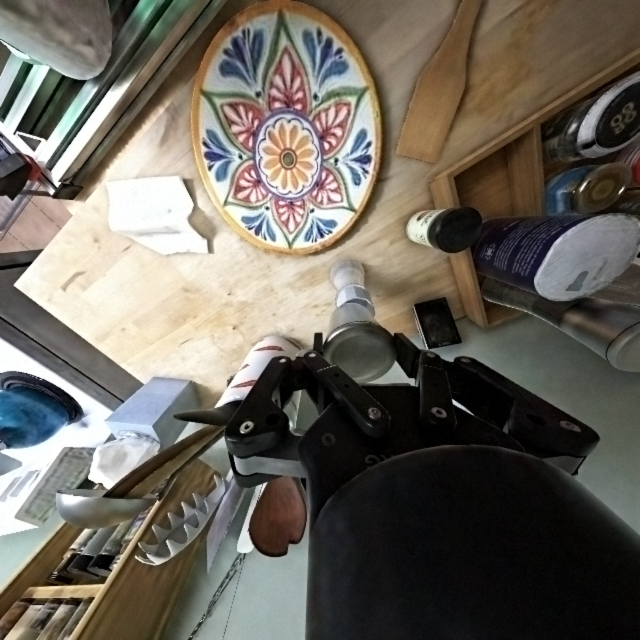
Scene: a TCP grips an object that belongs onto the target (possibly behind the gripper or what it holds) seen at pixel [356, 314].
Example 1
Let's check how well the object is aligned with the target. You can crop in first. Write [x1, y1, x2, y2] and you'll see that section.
[290, 270, 410, 390]
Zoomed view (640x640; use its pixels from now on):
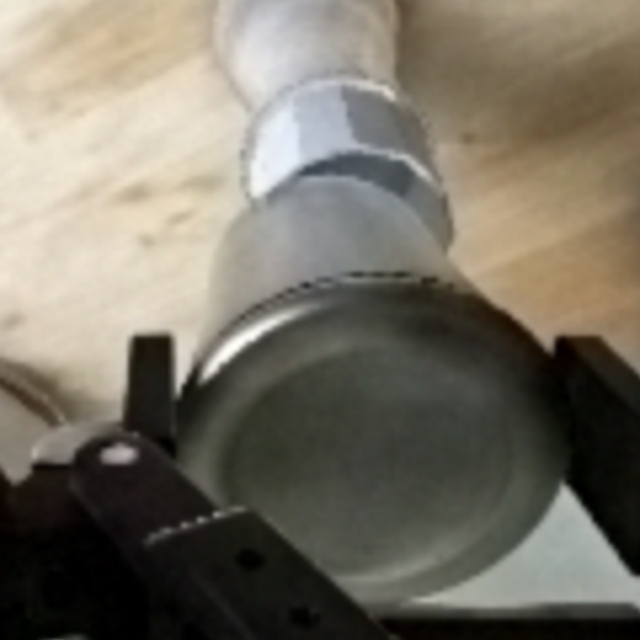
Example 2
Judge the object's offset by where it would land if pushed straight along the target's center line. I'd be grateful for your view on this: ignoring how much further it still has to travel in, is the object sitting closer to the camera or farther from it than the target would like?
farther
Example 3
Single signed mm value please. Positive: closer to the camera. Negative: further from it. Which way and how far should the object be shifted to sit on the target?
6
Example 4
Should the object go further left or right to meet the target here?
right
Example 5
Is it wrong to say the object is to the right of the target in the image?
Yes
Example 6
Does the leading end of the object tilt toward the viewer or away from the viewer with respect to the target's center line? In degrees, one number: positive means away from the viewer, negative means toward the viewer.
-1
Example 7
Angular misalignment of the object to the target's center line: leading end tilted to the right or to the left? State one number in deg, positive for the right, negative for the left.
-2
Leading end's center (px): (320, 277)
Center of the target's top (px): (354, 237)
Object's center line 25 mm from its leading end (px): (336, 341)
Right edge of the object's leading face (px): (433, 253)
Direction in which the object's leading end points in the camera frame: [0.02, -0.48, 0.88]
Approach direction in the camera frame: [0.06, -0.47, 0.88]
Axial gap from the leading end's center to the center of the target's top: 4 mm
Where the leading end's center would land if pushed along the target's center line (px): (319, 268)
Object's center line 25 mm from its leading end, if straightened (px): (330, 340)
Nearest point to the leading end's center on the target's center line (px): (356, 246)
